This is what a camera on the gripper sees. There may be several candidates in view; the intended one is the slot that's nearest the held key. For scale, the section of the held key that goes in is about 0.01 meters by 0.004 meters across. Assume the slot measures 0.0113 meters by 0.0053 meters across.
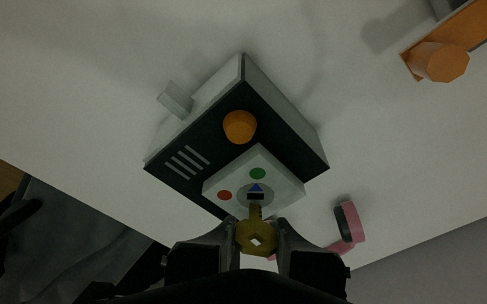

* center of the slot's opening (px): (255, 196)
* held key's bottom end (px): (254, 204)
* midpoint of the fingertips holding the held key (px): (255, 232)
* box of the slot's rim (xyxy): [247, 193, 263, 199]
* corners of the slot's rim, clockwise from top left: (247, 193), (263, 193), (262, 199), (247, 199)
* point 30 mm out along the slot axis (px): (256, 228)
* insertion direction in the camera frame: [0.00, -0.61, 0.79]
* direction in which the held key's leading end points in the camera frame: [0.02, -0.38, 0.92]
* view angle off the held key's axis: 33.2°
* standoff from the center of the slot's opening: 1.1 mm
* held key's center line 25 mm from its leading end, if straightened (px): (255, 230)
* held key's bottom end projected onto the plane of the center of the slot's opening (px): (254, 203)

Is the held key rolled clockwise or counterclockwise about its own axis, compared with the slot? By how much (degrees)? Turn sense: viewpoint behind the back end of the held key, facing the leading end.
9.2° clockwise

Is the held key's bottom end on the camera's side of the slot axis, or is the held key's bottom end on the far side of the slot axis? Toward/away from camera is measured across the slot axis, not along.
far side

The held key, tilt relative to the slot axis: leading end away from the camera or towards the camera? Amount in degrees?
15.6° away

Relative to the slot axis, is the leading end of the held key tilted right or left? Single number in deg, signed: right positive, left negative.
0.4

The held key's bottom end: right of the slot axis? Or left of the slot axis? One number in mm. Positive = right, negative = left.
-0.7
